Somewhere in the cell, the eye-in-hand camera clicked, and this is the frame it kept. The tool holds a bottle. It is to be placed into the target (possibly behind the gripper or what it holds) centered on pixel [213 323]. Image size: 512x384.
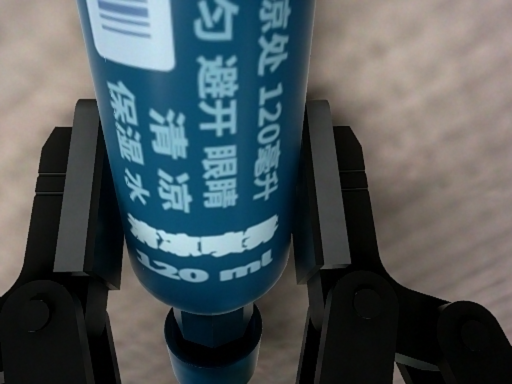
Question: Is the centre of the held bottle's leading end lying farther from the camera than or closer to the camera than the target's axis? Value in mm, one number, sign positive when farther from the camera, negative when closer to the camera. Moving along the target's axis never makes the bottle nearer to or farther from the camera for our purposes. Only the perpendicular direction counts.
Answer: 1.7
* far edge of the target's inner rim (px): (212, 290)
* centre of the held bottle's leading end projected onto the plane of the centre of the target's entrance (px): (214, 318)
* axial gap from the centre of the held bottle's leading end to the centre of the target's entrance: 1.9 mm
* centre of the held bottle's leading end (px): (213, 314)
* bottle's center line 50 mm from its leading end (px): (207, 169)

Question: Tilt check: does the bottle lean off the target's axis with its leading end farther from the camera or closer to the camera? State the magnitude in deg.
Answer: farther, 0.4°
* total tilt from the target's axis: 0.4°
